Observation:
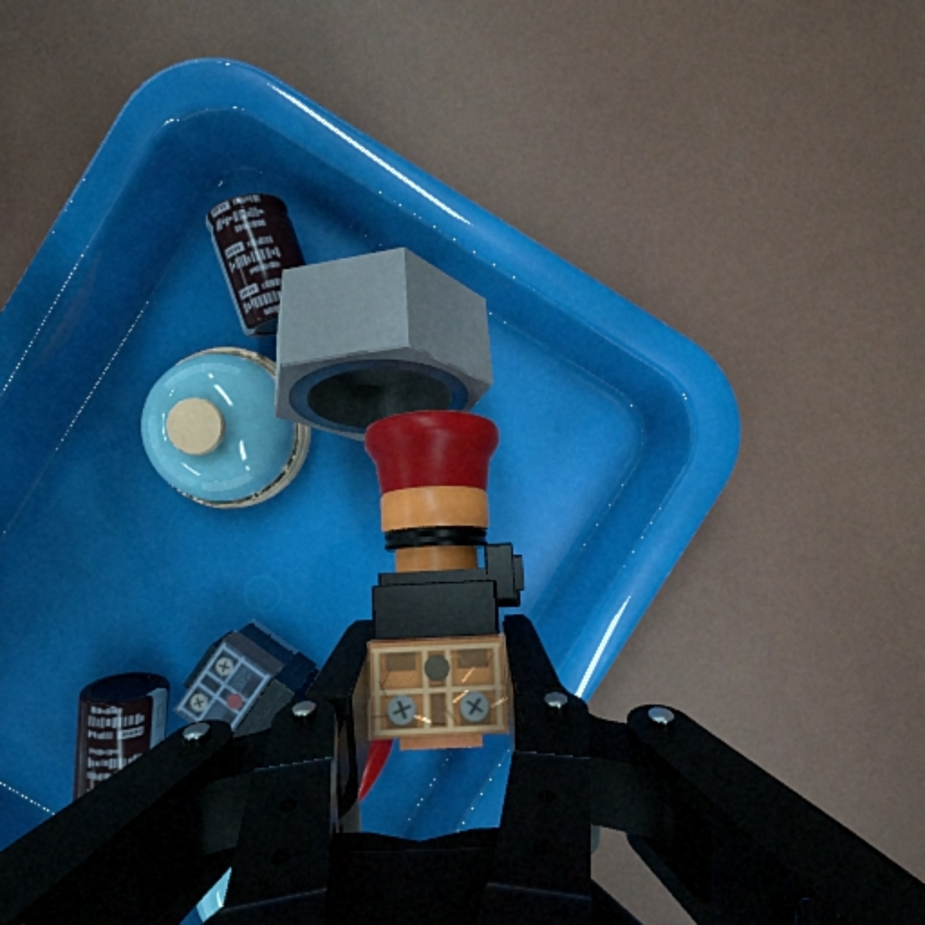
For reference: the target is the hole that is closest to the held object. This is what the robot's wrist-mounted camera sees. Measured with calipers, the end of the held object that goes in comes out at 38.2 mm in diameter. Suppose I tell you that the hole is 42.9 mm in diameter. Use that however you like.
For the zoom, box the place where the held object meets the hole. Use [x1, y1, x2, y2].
[240, 320, 800, 880]
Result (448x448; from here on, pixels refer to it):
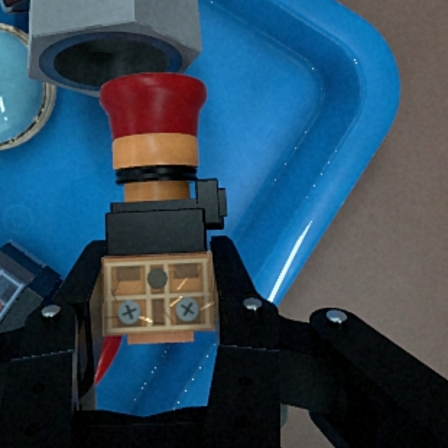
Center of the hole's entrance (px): (112, 65)
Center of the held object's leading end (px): (153, 84)
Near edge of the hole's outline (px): (108, 38)
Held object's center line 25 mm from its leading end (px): (155, 153)
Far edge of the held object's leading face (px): (151, 96)
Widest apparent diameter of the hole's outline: 116 px
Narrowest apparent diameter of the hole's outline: 48 px
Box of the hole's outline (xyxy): [53, 38, 169, 87]
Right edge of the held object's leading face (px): (203, 83)
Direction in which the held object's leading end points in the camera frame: [-0.05, -0.98, 0.21]
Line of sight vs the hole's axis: 65.5°

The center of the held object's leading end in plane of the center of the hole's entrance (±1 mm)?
No
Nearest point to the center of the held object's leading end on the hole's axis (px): (113, 92)
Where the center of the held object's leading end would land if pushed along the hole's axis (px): (151, 56)
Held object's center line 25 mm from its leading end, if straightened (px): (157, 152)

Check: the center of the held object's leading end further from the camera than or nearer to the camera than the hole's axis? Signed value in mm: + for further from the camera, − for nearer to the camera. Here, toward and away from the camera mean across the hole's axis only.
-6.9

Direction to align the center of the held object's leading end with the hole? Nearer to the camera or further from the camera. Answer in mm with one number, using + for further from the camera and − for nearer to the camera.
+6.9

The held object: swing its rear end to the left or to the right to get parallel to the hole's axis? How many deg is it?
0.8° right

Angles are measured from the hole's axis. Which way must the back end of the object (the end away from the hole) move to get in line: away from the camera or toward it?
Toward it
